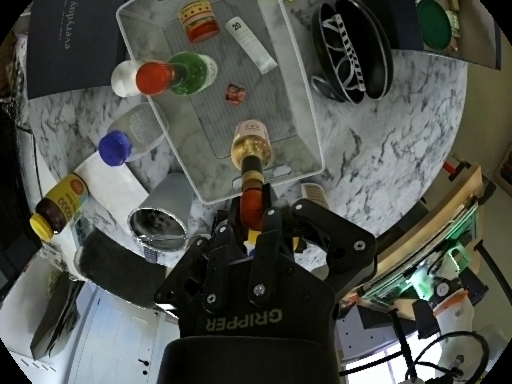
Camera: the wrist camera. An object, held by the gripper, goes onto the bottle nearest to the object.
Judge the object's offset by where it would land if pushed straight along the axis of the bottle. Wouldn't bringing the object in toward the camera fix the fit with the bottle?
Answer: Yes
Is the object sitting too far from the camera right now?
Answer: Yes
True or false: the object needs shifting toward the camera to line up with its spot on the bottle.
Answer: True
